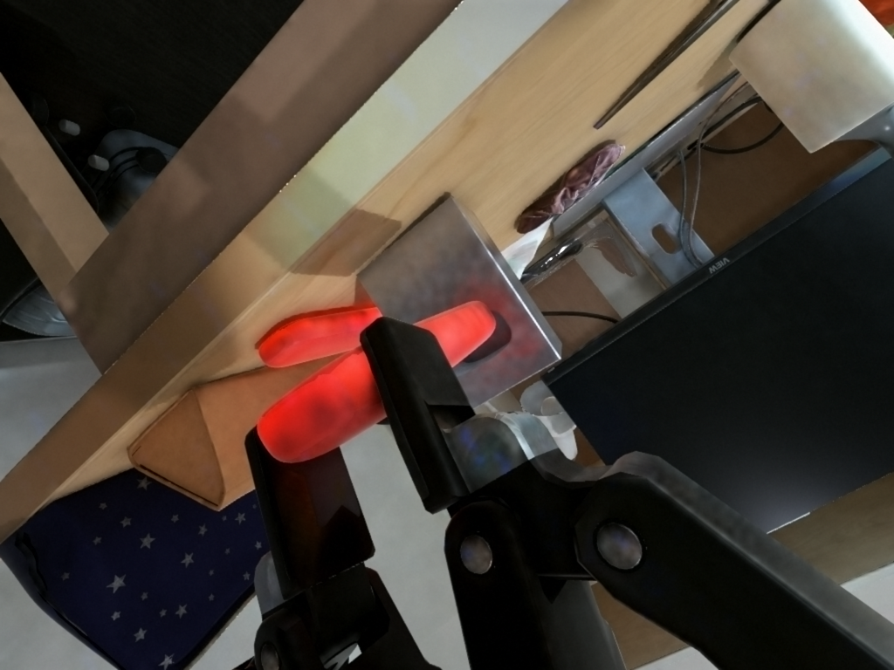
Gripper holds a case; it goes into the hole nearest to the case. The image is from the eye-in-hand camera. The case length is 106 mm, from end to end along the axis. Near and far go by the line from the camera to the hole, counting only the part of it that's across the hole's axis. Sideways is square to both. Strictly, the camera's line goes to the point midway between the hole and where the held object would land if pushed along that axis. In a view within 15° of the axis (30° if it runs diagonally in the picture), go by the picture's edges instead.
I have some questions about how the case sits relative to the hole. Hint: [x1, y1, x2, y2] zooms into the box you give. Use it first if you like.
[150, 130, 540, 520]
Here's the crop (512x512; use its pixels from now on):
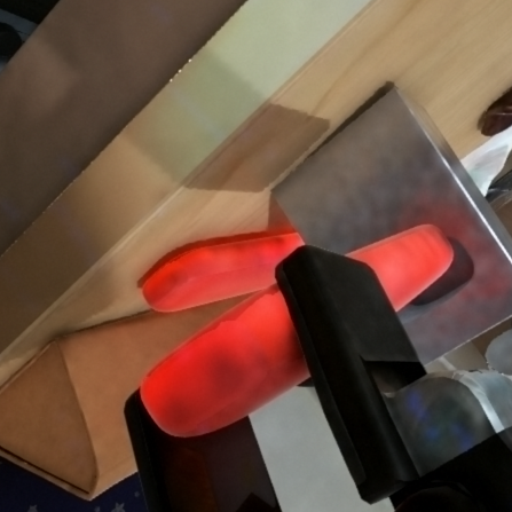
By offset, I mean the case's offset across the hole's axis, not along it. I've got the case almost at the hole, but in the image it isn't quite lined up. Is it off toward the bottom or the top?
top
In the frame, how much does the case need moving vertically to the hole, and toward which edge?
8 mm, toward the bottom edge
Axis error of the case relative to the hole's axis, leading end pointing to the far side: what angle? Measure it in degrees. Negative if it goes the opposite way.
0
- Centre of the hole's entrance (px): (419, 282)
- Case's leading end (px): (396, 271)
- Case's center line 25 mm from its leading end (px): (374, 284)
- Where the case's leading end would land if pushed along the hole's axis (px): (416, 261)
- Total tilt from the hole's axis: 1°
